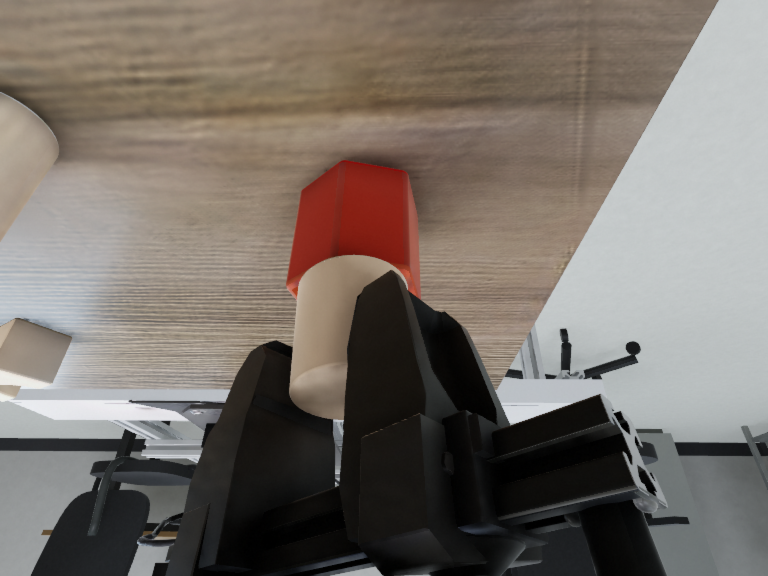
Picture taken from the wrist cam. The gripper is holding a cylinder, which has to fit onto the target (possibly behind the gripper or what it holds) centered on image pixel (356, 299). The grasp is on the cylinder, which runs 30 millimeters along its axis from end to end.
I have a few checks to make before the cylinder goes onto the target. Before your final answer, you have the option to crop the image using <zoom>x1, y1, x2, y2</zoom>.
<zoom>140, 60, 480, 400</zoom>
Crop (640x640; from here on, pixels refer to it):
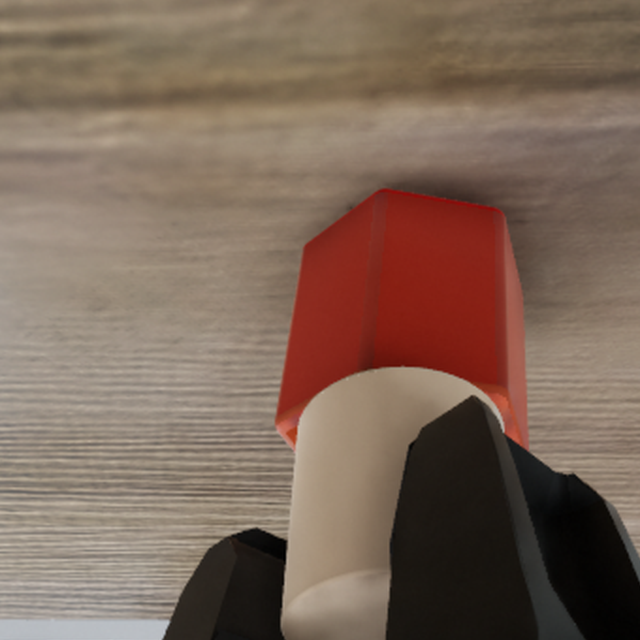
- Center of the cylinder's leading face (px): (401, 435)
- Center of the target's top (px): (407, 451)
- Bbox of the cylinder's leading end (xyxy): [298, 364, 503, 493]
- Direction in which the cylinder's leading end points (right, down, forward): [-0.06, -0.78, 0.63]
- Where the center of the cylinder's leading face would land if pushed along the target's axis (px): (404, 396)
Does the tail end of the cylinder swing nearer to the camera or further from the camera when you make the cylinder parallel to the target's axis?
Further
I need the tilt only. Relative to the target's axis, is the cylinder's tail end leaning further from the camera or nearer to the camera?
Nearer
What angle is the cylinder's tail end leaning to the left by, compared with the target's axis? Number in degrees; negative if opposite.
-3
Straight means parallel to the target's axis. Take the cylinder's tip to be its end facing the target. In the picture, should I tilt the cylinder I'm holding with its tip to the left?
No
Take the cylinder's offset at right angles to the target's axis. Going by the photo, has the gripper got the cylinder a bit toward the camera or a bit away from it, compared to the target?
A bit toward the camera, 15.5 mm.
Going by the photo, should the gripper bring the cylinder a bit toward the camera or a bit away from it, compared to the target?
A bit away from the camera, 15.5 mm.
